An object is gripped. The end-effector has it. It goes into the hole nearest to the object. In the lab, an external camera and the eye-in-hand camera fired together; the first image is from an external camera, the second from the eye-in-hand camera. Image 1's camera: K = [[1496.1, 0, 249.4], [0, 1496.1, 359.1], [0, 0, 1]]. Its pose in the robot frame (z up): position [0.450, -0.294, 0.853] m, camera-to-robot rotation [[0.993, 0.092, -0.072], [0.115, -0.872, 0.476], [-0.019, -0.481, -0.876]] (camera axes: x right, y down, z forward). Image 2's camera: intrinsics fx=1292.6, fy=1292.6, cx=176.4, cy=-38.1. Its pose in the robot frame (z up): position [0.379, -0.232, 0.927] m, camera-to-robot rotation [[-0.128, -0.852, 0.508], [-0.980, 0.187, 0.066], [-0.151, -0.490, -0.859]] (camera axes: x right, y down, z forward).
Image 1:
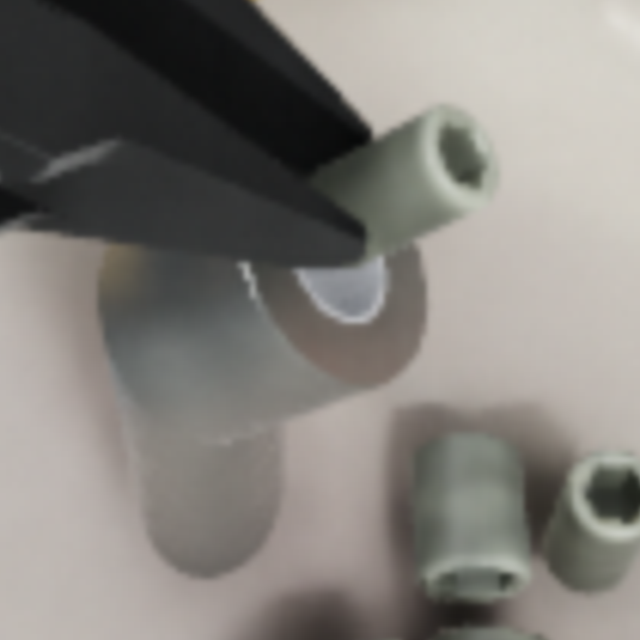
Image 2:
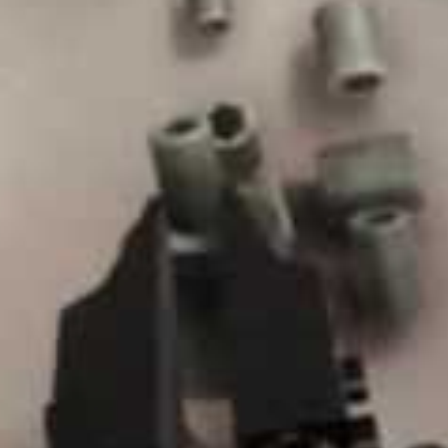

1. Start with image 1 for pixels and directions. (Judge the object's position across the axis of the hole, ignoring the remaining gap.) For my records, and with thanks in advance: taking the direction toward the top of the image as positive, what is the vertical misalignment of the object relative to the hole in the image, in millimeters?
+3 mm
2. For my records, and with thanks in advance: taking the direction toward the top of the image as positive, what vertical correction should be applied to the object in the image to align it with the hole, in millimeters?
-3 mm
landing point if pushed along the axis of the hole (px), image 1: (299, 238)
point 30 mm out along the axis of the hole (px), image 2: (161, 57)
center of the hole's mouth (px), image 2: (199, 232)
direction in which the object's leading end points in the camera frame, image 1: [-0.64, 0.29, 0.71]
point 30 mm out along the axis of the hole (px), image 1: (593, 140)
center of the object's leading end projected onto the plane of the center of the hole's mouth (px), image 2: (203, 248)
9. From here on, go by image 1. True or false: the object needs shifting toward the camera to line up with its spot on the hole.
False
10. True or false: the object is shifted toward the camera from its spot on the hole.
True
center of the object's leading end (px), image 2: (198, 222)
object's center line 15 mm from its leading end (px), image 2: (180, 134)
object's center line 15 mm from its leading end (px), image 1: (451, 161)
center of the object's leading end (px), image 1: (333, 221)
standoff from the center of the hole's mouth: 5 mm
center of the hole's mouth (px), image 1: (339, 258)
